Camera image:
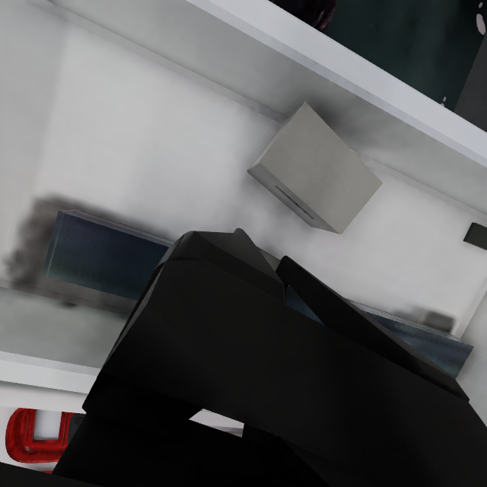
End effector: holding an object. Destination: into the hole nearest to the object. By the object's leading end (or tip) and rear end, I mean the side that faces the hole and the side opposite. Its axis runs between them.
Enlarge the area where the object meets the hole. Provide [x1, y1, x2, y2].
[200, 150, 340, 290]
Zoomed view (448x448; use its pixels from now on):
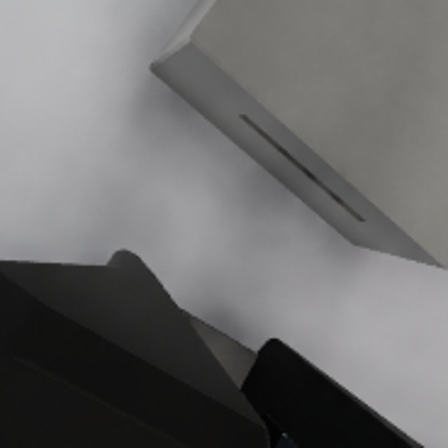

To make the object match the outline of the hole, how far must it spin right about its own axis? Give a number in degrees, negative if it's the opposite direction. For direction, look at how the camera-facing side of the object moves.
12

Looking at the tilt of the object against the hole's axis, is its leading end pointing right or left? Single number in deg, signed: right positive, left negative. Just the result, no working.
-8

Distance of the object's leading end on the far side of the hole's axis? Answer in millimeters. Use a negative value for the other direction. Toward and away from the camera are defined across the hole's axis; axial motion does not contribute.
-2.5

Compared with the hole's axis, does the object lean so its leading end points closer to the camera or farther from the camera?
farther
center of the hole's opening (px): (304, 169)
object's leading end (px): (189, 313)
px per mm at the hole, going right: 5.9
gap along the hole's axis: 31.4 mm
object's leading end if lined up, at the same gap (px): (190, 314)
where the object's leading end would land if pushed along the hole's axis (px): (304, 166)
